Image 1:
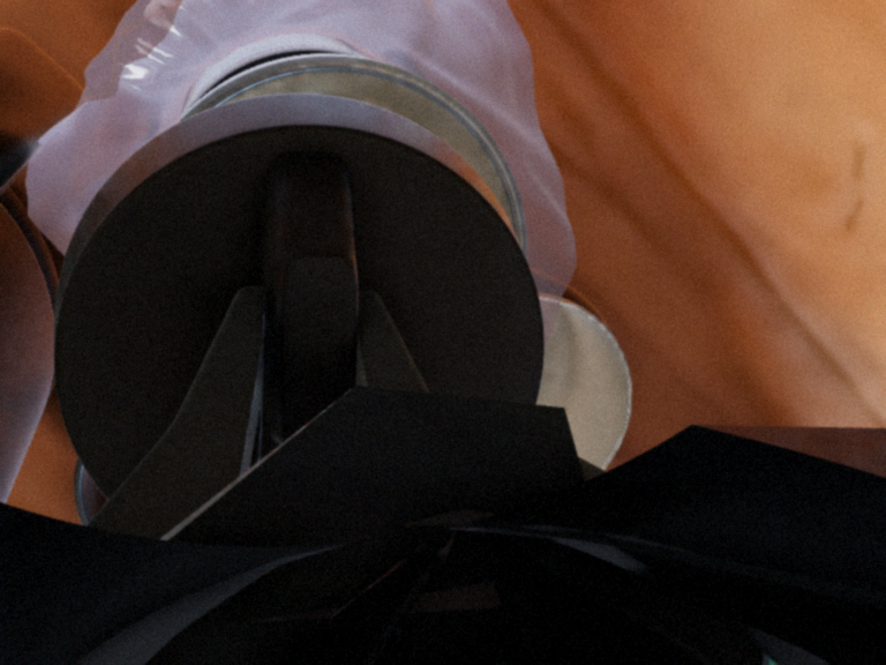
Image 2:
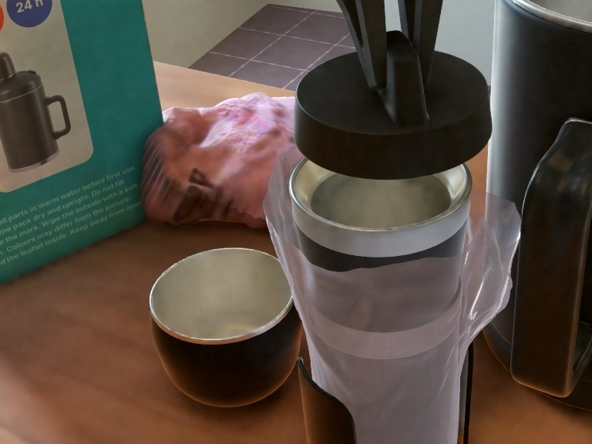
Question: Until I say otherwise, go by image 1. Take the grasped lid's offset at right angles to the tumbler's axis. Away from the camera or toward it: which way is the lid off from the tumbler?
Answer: away

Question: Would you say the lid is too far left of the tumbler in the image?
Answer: Yes
